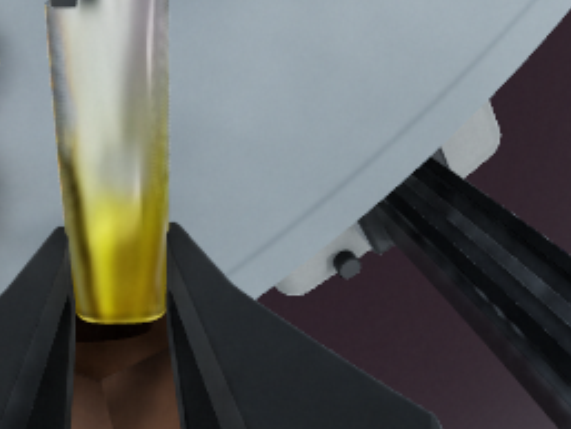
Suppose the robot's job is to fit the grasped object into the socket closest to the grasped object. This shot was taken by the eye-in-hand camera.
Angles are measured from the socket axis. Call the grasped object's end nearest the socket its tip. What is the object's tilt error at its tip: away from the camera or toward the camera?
The tip is off by 8° away from the camera.

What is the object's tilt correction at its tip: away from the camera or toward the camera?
The tip needs 8° toward the camera.

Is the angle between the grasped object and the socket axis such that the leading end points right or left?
left

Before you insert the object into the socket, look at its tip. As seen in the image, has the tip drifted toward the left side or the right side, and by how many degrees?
The left side, 5 degrees

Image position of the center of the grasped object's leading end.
(121, 310)

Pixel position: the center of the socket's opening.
(103, 324)

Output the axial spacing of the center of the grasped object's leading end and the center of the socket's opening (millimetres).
3.3

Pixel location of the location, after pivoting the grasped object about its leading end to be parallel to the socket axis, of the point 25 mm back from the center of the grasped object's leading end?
(104, 215)

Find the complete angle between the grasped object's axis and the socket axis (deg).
9
